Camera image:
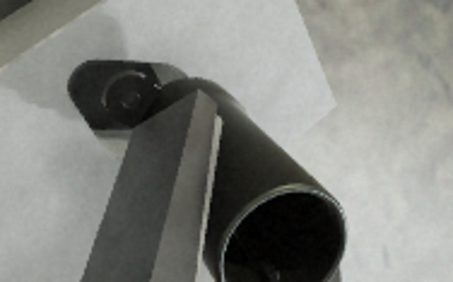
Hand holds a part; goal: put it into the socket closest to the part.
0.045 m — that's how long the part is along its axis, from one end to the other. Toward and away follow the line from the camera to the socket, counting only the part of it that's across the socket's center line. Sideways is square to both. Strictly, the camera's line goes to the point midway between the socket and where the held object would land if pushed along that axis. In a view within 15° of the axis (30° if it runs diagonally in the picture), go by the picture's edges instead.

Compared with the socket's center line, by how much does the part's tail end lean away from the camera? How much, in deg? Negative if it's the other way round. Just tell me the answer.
-6
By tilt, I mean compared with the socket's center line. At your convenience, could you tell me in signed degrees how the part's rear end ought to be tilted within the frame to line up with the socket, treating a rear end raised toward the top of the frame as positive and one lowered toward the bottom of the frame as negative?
+8°
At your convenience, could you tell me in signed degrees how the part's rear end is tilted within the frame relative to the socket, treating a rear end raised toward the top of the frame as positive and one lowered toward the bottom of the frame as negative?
-8°
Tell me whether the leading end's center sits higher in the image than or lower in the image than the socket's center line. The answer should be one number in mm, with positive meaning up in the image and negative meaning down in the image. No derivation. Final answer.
2.1
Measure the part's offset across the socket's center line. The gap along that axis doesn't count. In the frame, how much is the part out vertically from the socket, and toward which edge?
2.1 mm, toward the top edge
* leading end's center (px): (187, 130)
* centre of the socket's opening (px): (150, 115)
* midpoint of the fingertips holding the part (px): (235, 167)
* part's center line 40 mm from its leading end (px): (270, 234)
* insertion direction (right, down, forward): [-0.48, -0.23, 0.85]
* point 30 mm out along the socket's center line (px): (215, 164)
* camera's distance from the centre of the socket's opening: 14.1 cm
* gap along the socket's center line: 16.4 mm
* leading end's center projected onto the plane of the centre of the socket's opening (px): (154, 107)
